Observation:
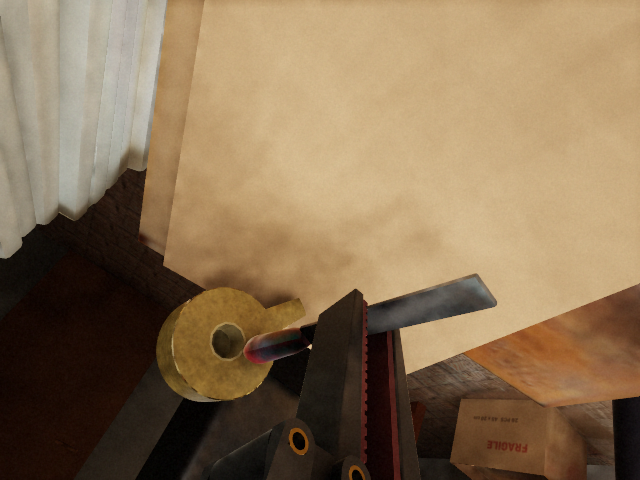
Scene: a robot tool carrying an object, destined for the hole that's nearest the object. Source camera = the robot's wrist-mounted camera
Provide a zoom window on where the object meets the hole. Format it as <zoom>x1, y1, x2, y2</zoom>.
<zoom>180, 280, 310, 410</zoom>
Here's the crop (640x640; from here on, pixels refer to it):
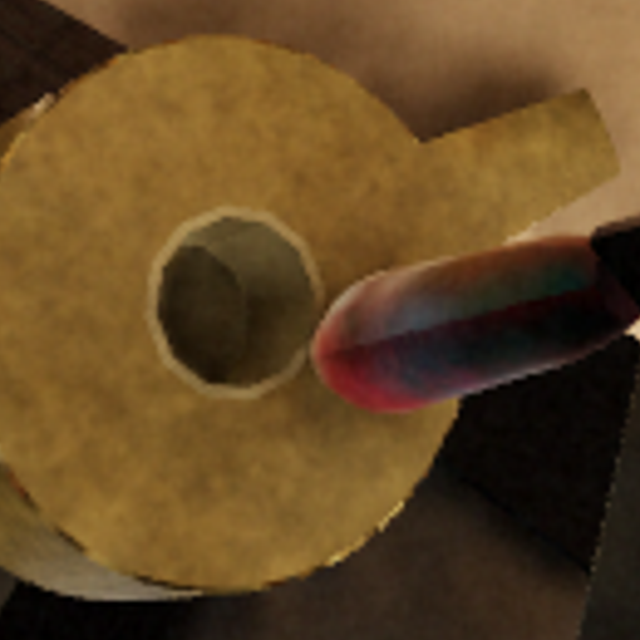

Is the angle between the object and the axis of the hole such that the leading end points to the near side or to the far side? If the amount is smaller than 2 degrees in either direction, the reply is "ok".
ok

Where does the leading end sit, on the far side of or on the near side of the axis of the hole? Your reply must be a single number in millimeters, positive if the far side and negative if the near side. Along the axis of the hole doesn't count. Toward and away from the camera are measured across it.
12.1
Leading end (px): (347, 354)
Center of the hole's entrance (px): (237, 301)
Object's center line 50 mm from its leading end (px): (569, 294)
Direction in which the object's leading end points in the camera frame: [-0.59, 0.32, 0.74]
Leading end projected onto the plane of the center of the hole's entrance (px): (343, 355)
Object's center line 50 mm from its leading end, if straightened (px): (563, 298)
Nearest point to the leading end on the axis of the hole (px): (240, 300)
